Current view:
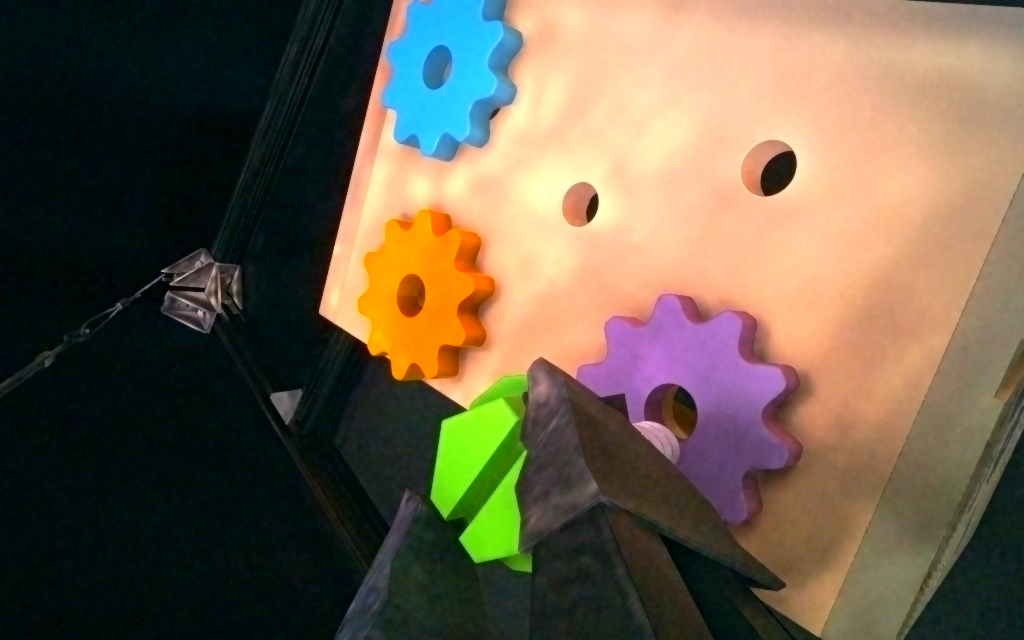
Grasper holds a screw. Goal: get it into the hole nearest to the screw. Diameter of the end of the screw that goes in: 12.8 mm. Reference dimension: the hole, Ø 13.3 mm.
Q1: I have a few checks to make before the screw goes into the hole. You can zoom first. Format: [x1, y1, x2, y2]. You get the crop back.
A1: [560, 360, 750, 550]
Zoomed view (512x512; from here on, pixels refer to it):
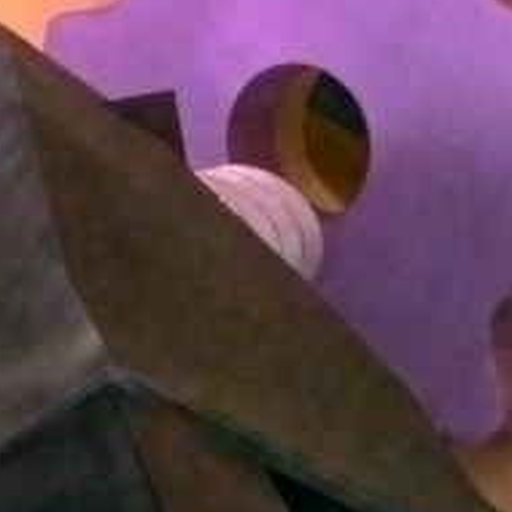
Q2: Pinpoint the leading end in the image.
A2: (266, 231)
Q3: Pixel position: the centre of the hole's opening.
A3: (295, 143)
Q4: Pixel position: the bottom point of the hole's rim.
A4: (312, 224)
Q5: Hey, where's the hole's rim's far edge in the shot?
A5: (226, 156)
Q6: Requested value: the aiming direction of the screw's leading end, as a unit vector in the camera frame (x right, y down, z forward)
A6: [0.62, 0.04, 0.79]
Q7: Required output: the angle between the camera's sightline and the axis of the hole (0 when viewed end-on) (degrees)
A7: 29°
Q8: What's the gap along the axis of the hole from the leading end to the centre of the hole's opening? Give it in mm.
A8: 0.8 mm
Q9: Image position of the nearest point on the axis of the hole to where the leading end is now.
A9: (290, 144)
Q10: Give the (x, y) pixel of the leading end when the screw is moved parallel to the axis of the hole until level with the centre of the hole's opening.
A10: (270, 230)
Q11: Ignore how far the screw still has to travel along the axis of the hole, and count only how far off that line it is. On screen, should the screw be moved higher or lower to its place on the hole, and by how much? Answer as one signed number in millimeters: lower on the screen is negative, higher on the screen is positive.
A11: +6.7 mm
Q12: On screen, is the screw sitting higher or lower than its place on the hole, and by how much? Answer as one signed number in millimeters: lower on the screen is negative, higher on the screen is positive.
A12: -6.7 mm
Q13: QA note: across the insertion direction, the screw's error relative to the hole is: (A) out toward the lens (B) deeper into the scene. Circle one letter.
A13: B
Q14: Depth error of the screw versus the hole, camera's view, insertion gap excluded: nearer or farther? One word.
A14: farther
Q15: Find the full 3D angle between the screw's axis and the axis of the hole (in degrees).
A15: 3°
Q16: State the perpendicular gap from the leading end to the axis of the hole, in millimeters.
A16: 7.8 mm
